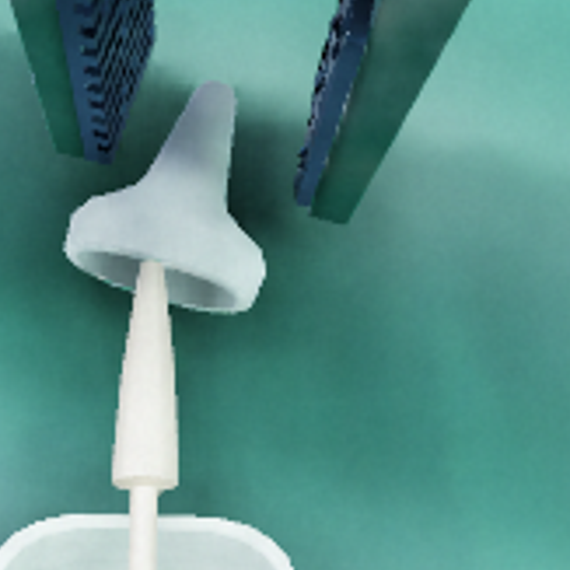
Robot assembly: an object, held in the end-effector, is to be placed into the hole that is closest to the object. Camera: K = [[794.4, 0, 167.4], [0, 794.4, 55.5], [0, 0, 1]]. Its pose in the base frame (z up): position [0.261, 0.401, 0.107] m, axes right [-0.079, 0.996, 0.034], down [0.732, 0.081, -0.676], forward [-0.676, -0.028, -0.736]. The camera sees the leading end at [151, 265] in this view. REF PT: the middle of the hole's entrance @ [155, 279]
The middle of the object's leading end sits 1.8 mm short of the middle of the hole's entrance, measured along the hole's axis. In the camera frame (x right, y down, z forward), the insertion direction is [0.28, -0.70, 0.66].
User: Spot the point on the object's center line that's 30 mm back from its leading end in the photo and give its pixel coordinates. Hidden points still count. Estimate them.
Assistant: [142, 544]
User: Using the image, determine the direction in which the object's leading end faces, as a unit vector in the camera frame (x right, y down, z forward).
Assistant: [0.02, -0.75, 0.66]
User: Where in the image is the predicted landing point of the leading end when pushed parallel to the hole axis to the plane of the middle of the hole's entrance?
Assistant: [155, 253]
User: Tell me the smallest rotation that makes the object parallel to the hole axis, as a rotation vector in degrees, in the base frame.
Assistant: [0, -1, -16]
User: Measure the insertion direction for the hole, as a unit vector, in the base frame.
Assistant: [-0.98, 0.21, 0.00]
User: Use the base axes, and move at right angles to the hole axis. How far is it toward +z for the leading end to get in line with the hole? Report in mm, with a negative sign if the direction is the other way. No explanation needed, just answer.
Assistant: -7
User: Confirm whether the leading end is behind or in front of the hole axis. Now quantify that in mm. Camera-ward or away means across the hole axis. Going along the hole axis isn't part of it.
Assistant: In front, 7 mm
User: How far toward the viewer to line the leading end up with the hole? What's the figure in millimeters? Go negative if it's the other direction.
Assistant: -7
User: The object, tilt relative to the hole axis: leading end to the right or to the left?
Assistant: Left
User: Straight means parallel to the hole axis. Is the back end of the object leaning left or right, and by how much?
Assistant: Right, 16°
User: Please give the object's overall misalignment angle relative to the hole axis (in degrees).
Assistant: 16°
